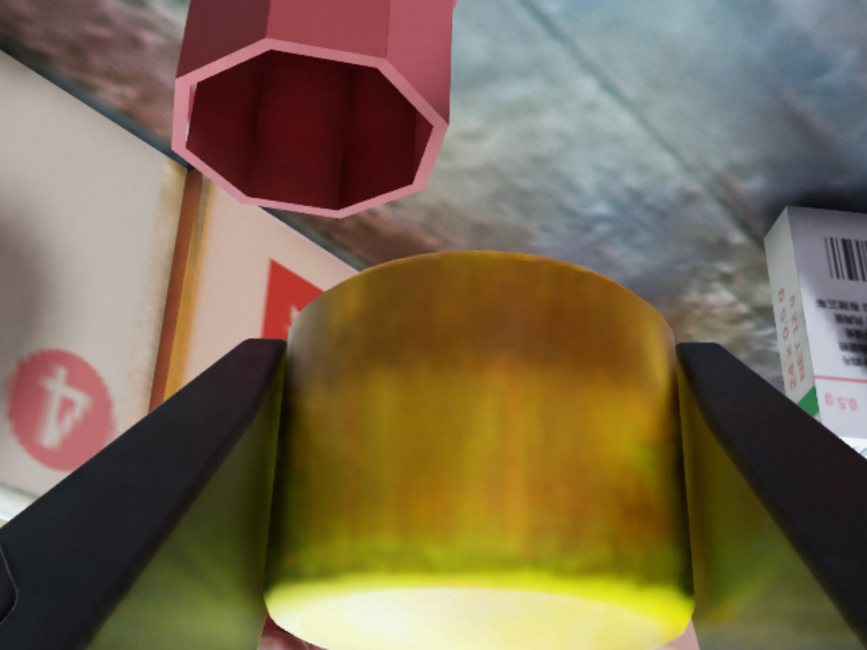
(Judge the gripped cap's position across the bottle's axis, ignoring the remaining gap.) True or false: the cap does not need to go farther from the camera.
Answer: False
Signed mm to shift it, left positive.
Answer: 17.5 mm
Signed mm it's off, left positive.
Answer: -17.5 mm
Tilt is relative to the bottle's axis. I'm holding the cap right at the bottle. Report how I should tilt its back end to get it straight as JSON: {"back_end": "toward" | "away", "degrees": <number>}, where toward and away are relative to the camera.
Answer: {"back_end": "toward", "degrees": 3}
